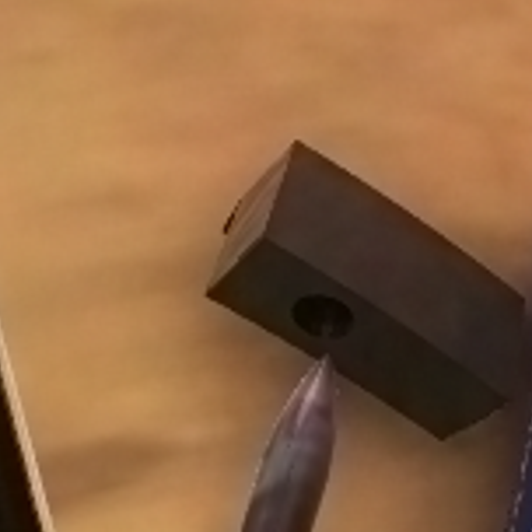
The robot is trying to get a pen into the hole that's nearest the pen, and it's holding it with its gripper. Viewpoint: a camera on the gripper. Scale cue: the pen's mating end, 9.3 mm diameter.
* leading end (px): (327, 357)
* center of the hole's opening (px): (323, 317)
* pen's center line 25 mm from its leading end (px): (291, 481)
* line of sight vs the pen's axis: 50°

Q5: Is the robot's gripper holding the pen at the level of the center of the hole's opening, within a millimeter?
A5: no
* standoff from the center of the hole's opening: 8.7 mm
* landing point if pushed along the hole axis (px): (336, 321)

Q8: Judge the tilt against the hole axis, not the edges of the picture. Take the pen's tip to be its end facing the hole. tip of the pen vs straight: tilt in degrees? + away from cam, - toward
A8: -4°

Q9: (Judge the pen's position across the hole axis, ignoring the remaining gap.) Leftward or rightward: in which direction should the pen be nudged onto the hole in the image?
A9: Leftward

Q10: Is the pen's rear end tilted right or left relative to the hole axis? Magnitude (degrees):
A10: left, 1°
